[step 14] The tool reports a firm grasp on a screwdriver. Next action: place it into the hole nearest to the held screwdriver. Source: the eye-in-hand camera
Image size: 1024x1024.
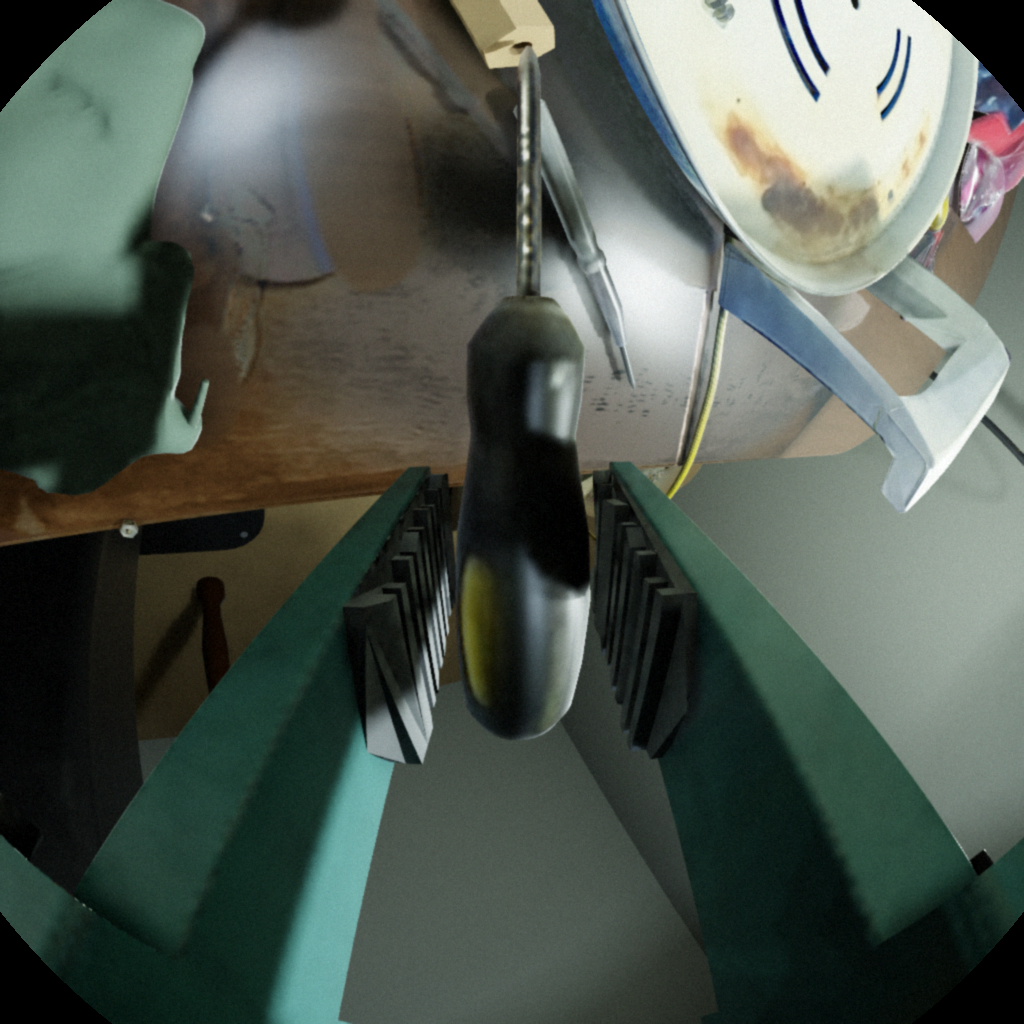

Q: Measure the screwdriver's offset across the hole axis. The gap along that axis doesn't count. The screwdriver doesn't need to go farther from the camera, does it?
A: Yes, it does.
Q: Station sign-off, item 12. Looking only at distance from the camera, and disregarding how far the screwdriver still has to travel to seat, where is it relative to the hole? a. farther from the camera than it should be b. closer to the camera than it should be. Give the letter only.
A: b
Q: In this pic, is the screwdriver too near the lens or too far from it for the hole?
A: Too near
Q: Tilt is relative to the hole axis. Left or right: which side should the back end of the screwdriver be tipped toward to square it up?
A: Right
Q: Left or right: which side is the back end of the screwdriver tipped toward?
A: Left
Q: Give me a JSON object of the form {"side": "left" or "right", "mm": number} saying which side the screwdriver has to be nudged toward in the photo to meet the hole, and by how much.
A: {"side": "left", "mm": 2}
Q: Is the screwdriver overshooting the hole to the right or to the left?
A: right
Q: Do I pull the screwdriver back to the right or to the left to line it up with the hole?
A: left
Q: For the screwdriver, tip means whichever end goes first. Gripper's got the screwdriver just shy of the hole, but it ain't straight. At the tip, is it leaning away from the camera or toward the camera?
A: Away
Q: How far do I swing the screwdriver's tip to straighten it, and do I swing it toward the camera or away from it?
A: 12°, toward the camera
